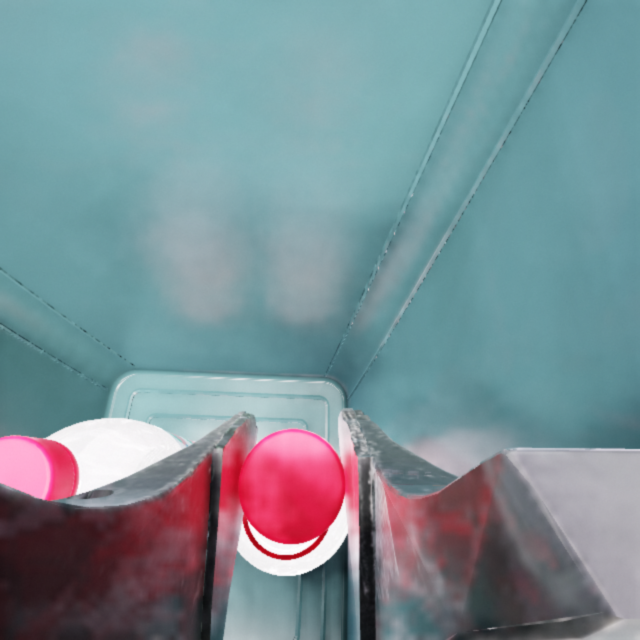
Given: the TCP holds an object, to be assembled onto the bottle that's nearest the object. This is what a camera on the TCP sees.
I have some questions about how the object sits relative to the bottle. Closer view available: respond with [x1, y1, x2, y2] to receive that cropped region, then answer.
[150, 340, 430, 620]
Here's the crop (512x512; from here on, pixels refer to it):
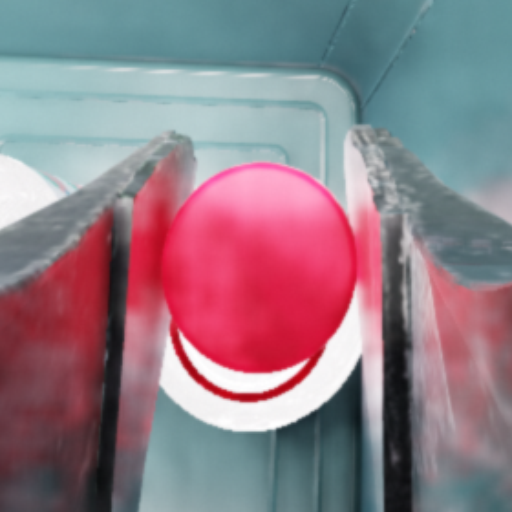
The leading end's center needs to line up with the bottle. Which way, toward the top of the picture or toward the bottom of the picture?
down
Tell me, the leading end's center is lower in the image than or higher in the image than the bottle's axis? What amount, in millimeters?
8.7 mm higher
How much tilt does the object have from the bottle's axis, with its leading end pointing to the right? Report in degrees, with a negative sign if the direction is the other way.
+5
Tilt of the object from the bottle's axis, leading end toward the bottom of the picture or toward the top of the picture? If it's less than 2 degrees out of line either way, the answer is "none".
up
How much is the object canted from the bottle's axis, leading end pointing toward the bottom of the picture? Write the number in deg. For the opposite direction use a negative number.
-4
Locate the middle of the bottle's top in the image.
(250, 312)
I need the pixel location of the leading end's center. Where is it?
(265, 257)
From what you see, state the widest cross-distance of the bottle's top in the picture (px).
160
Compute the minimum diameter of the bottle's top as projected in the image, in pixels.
142
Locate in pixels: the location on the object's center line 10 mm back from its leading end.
(260, 262)
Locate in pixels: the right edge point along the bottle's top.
(322, 311)
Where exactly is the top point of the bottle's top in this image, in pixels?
(252, 235)
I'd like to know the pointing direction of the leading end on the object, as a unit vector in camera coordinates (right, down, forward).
[0.03, 0.31, 0.95]
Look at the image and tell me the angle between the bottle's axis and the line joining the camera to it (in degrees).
4
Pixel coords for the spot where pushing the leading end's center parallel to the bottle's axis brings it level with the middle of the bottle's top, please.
(265, 257)
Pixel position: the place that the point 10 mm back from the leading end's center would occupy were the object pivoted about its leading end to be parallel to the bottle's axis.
(266, 257)
